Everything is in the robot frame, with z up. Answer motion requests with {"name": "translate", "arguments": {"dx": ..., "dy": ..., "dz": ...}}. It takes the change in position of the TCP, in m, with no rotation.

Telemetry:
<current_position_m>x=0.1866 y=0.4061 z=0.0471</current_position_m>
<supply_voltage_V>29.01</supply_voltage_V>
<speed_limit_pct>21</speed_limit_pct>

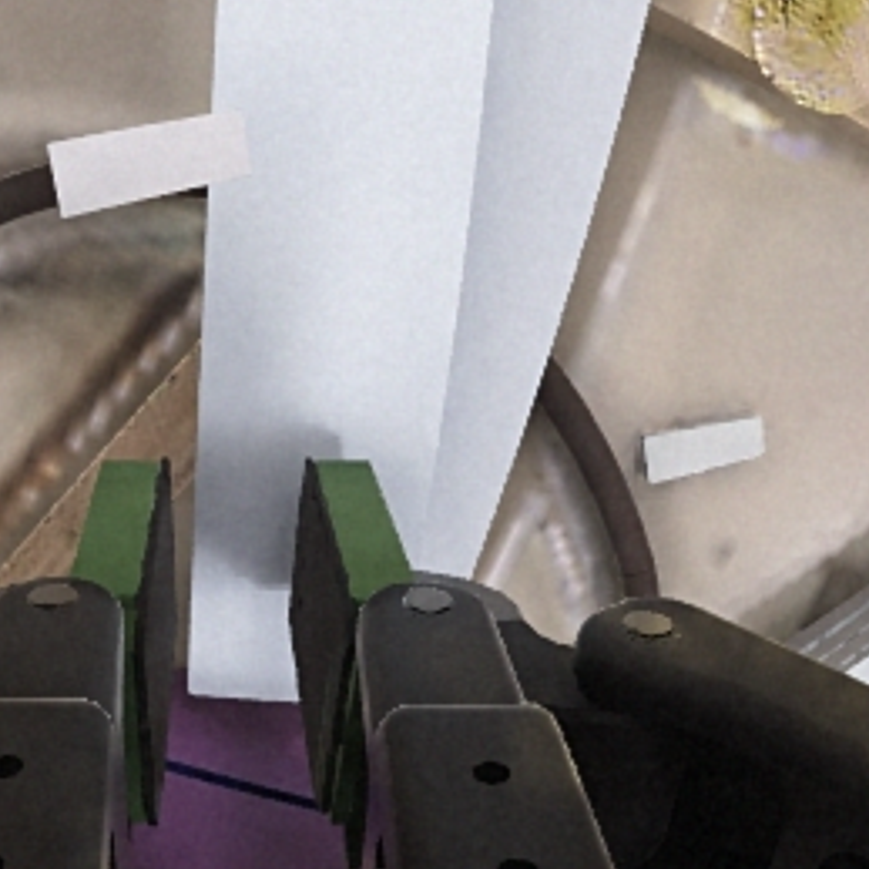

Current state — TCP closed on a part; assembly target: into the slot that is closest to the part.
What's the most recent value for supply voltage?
29.01 V

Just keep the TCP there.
{"name": "translate", "arguments": {"dx": 0.0000, "dy": 0.0000, "dz": 0.0000}}
